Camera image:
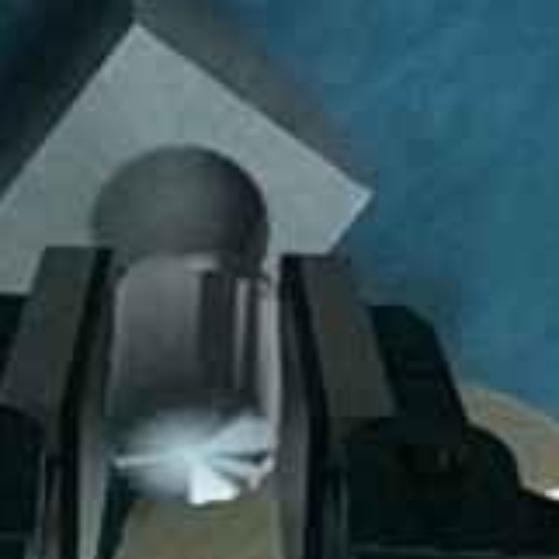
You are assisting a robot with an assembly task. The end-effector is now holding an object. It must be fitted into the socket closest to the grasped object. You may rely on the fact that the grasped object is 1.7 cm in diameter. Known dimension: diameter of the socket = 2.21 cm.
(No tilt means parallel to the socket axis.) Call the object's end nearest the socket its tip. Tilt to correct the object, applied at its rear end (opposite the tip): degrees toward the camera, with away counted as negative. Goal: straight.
21.7°
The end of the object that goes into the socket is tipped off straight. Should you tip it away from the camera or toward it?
away
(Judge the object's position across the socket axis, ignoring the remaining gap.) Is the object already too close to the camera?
Yes
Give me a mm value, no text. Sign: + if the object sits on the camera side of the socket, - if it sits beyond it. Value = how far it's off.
5
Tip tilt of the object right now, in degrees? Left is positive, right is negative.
-6.2°
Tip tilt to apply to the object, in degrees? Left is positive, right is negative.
+6.2°
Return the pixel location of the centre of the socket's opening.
(179,231)
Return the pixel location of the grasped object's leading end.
(197,310)
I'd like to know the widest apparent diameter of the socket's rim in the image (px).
181 px
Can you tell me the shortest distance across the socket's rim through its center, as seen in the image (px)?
171 px
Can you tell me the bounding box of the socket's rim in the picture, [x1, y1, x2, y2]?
[89, 145, 269, 316]
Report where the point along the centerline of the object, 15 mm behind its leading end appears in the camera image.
(192,428)
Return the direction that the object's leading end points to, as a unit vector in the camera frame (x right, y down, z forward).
[0.02, -0.55, 0.83]
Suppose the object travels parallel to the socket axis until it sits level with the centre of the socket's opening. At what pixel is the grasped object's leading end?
(183,195)
